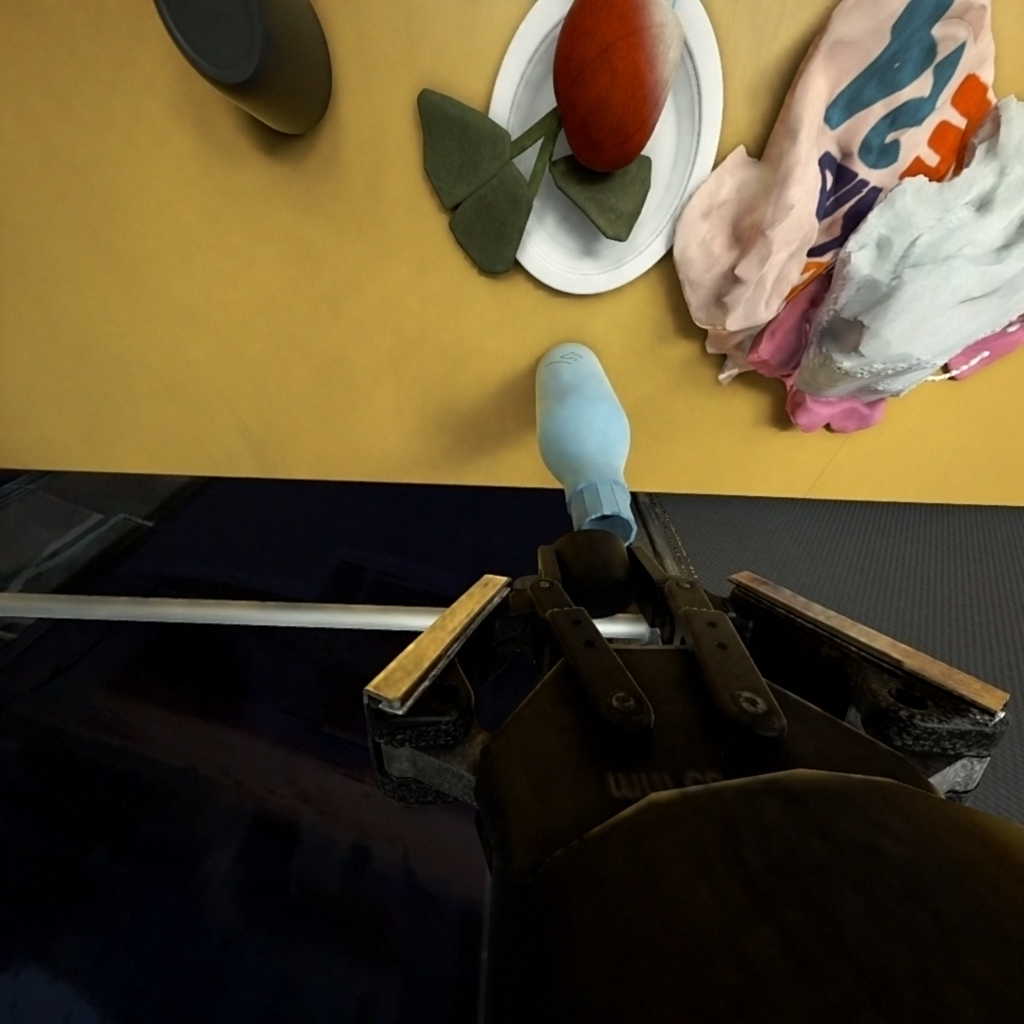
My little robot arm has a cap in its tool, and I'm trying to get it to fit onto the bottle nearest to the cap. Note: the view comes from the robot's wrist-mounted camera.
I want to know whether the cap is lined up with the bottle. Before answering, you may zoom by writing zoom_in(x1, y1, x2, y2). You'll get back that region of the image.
zoom_in(510, 510, 670, 670)
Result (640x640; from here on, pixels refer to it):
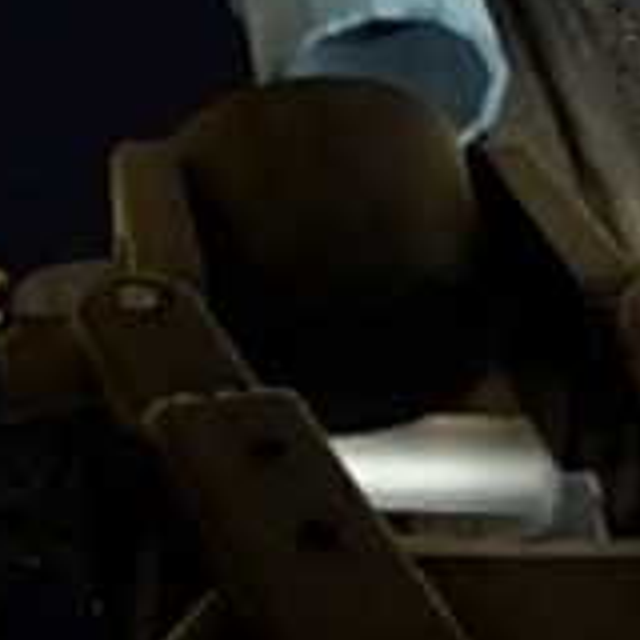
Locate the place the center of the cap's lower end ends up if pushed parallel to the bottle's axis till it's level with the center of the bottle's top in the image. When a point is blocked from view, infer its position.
(293, 101)
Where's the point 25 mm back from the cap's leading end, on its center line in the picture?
(337, 347)
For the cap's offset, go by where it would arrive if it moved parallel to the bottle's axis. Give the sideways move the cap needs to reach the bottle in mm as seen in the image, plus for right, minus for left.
+12 mm
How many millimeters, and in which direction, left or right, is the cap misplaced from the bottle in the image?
12 mm, left
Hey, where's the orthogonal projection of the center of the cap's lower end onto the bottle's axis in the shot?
(403, 168)
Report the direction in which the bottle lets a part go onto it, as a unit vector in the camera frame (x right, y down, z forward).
[0.03, -0.65, 0.76]
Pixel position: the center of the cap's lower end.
(307, 173)
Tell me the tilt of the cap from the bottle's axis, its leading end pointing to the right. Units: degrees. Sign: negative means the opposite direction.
0.8
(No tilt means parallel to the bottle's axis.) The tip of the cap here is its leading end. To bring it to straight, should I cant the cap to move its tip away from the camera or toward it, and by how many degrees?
Tip away from the camera, 4.1°
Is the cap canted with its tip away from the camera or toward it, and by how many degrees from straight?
Tip toward the camera, 4.1°
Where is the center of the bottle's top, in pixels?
(384, 95)
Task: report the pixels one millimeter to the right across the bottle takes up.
7.8
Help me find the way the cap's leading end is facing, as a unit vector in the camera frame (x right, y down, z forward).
[0.02, -0.70, 0.71]
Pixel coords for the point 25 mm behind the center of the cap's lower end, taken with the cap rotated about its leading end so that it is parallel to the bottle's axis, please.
(338, 338)
